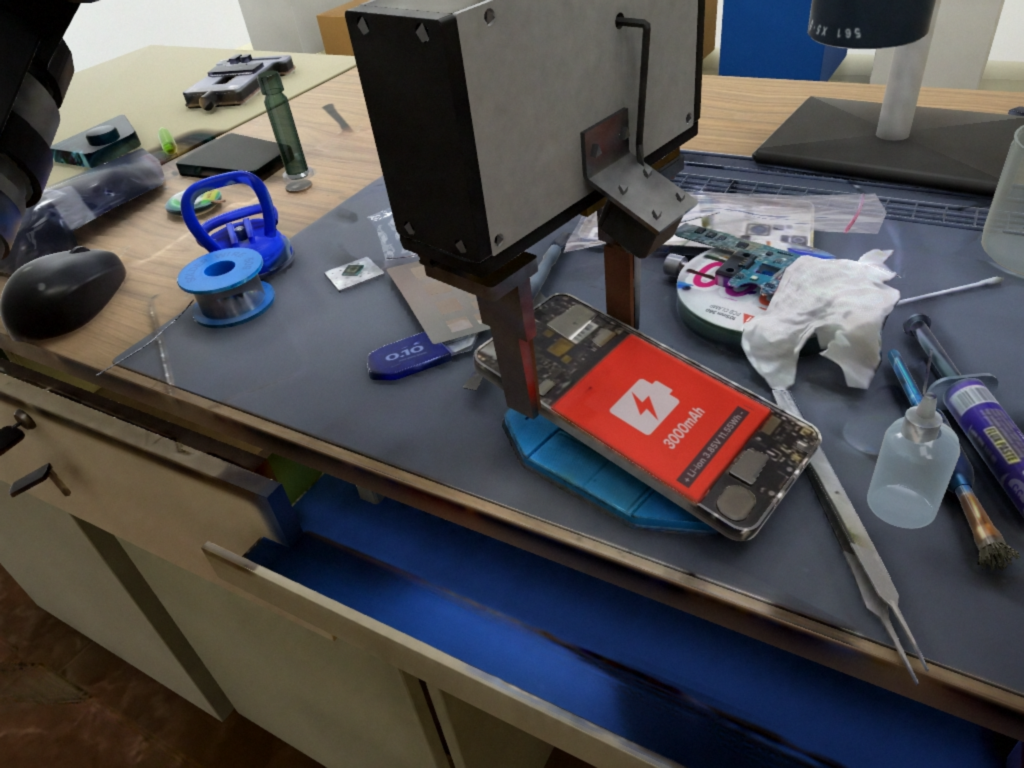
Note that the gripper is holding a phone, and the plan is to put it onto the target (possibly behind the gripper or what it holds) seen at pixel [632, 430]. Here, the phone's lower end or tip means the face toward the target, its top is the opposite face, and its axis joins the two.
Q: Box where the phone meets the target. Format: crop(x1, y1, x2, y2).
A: crop(360, 228, 900, 768)
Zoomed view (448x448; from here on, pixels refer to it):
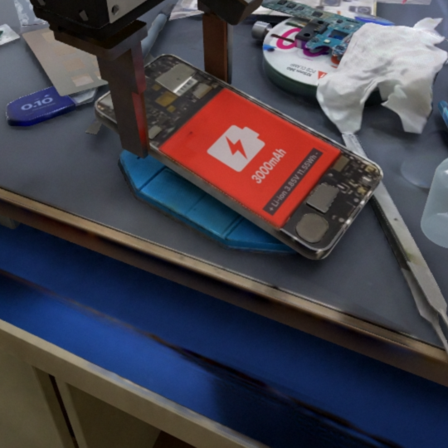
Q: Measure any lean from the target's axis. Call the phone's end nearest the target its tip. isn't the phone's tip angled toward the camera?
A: no
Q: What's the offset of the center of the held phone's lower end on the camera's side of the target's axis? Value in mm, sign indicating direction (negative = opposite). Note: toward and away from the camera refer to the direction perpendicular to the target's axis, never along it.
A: 3.9
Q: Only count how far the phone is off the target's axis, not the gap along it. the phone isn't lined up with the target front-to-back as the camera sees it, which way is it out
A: forward, toward the camera
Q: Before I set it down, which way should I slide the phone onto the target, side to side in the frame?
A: Left
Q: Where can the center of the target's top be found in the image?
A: (226, 167)
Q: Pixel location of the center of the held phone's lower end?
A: (230, 146)
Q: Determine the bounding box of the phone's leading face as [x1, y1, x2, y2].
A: [88, 57, 383, 267]
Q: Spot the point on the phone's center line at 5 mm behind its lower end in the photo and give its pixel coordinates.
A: (231, 140)
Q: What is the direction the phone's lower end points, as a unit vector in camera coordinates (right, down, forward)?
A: [-0.02, 0.68, 0.73]
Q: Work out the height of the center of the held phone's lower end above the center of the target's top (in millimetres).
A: 20.2 mm
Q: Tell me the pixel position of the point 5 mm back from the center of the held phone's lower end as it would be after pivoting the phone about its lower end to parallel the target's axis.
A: (230, 139)
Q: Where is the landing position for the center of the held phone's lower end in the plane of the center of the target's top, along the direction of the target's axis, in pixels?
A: (230, 172)
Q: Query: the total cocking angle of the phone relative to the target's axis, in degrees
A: 11°
